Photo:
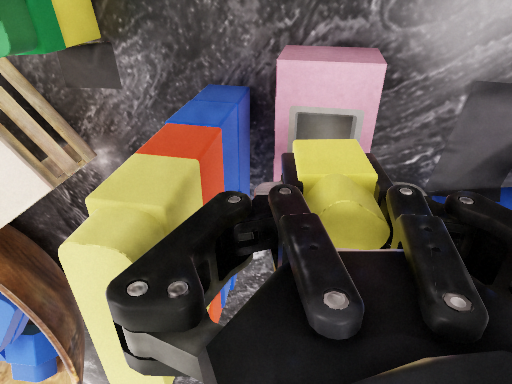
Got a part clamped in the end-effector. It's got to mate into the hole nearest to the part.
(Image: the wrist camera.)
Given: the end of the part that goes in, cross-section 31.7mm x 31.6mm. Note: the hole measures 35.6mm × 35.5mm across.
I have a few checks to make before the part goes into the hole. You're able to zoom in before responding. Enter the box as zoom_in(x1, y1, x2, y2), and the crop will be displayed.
zoom_in(250, 80, 460, 290)
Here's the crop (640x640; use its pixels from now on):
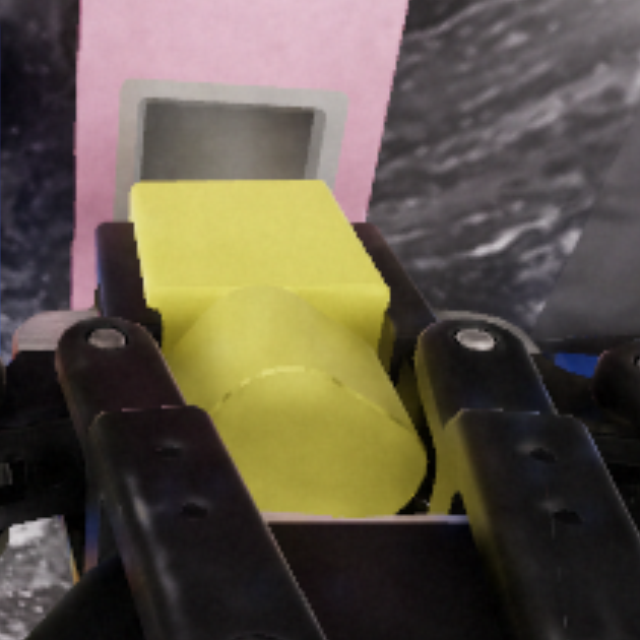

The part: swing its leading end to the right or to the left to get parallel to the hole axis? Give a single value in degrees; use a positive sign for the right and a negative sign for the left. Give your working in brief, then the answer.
Leading end at (222, 268)
50 mm back along its center line: (276, 442)
If it were straight, that would be at (212, 451)
The difference has a component of 63.3 px to the right
At about 7.97 px/mm, that's 63.3 / 7.97 = 7.9 mm
Its rear end leans asin(7.9 / 50) = 9° that way, so its leading end points to the left
Answer: 9

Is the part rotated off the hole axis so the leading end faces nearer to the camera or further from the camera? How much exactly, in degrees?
further, 2°

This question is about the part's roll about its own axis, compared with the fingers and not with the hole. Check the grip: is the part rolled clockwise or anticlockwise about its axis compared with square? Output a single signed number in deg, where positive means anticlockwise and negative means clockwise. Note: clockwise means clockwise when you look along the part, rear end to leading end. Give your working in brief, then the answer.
Across its leading end, its midline runs from (128, 269) to (316, 267)
Square in the fingers, that would run from (128, 268) to (316, 268)
So it's rolled about 1° anticlockwise
Answer: 1

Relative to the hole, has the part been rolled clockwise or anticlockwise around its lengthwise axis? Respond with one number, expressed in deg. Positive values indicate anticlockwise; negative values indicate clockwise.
2

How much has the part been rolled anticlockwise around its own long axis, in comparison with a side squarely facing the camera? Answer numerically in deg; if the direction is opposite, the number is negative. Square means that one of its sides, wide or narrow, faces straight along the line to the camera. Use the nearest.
-19

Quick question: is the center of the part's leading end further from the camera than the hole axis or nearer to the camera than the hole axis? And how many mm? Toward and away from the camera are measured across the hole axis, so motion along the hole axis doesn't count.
nearer, 1.9 mm

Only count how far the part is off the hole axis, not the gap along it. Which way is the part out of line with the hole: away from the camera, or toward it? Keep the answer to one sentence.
It is out of line toward the camera.
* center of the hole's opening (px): (222, 188)
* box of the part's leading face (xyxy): [125, 178, 328, 349]
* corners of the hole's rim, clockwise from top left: (138, 96), (328, 108), (300, 274), (128, 259)
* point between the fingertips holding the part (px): (228, 275)
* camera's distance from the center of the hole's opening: 21.5 cm
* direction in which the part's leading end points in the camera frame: [0.03, -0.50, 0.86]
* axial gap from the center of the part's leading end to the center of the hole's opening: 37.3 mm
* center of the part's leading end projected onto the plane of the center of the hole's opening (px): (226, 179)
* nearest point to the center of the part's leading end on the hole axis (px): (216, 278)
